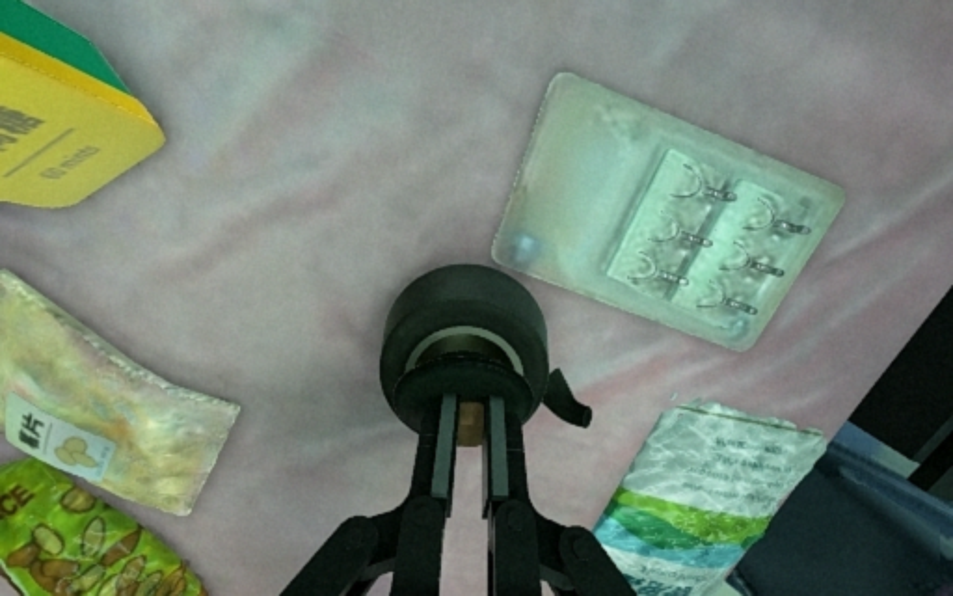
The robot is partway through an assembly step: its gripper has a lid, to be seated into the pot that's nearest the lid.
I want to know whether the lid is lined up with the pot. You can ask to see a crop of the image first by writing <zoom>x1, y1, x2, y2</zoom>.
<zoom>350, 210, 600, 460</zoom>
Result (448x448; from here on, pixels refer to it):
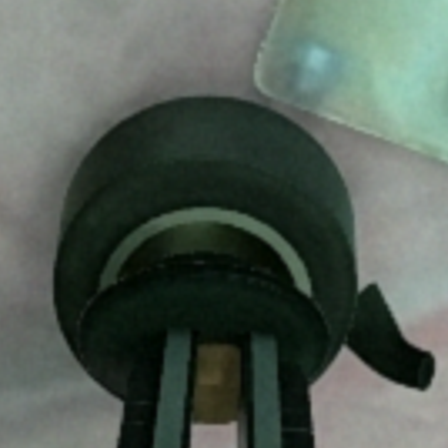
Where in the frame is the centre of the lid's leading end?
(205, 304)
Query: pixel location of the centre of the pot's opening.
(205, 307)
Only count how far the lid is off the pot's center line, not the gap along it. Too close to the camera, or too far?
Too close.
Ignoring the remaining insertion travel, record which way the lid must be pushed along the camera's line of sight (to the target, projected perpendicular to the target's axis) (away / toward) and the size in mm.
Away, 6.6 mm
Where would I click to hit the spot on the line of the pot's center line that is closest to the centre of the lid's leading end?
(204, 327)
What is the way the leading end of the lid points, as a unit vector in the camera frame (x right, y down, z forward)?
[0.00, -0.66, 0.75]
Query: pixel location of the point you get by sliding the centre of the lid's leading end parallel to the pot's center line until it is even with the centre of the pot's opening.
(206, 286)
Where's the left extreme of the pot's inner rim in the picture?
(110, 303)
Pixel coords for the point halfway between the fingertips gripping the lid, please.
(217, 381)
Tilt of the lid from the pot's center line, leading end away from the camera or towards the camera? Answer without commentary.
Towards
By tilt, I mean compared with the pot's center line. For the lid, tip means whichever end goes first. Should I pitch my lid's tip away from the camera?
Yes.
